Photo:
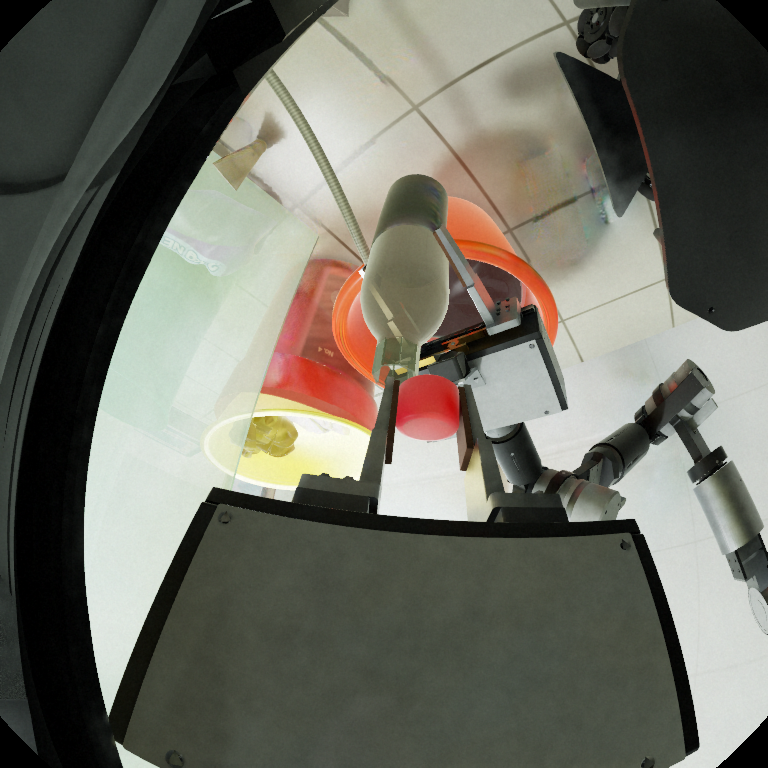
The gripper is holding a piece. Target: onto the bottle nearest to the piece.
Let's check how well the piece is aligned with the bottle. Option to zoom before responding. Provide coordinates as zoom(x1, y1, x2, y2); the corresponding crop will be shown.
zoom(310, 280, 500, 470)
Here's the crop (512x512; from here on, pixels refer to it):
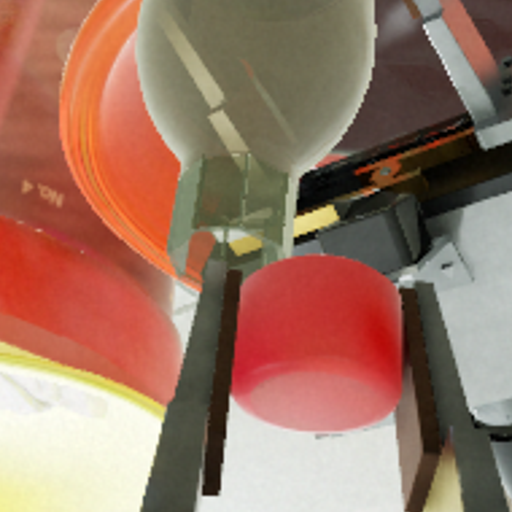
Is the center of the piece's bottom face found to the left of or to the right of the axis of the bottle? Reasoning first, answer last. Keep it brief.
Leading end at (320, 296), bottle at (228, 263)
Gap along the axis ≈ 11.2 mm
Pushed straight on, it lands at (322, 249)
Its miss has a component of 92.9 px to the right
Scale that way ≈ 4.96 px/mm
Offset = 92.9 / 4.96 = 18.7 mm
So: right
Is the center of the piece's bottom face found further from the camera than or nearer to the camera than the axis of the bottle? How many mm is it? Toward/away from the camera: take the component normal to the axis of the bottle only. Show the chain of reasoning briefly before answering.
Leading end at (320, 296), bottle at (228, 263)
Gap along the axis ≈ 11.2 mm
Pushed straight on, it lands at (322, 249)
Its miss has a component of 21.9 px nearer to the camera
Scale that way ≈ 2.93 px/mm
Offset = 21.9 / 2.93 = 7.5 mm
So: 7.5 mm nearer
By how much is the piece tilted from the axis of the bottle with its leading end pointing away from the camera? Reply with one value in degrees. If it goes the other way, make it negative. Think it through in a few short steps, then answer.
If it were straight, the piece would be seen about 56° from end-on
It's seen about 57° from end-on
Its back end leans 57 - 56 = 1° further from the camera, so its leading end points nearer to the camera
So: -1
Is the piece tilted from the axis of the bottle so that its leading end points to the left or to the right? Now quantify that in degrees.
0°
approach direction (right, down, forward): [0.11, -0.82, 0.56]
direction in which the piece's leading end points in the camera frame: [0.11, -0.83, 0.55]
